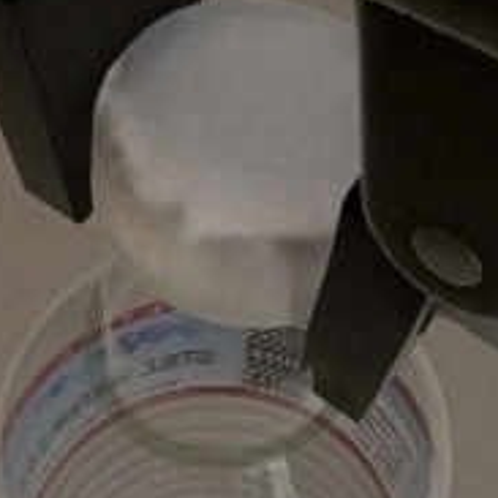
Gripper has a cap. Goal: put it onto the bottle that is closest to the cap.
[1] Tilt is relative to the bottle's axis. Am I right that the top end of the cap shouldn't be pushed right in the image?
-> Yes

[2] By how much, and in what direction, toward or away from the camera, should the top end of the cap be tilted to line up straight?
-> 1.9° away from the camera

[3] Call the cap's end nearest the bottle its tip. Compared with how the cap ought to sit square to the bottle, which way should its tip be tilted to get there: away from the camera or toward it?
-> Toward it

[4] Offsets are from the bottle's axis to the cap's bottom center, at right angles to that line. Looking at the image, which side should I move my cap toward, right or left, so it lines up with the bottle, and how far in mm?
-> Left, 2 mm

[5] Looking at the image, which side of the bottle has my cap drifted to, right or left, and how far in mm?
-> Right, 2 mm

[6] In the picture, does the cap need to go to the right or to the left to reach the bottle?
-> It needs to go to the left.

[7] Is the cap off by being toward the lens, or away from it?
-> Away from the lens, 8 mm.

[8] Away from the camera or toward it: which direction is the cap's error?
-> Away from the camera.

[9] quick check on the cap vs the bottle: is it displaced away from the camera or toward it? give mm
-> away from the camera, 8 mm
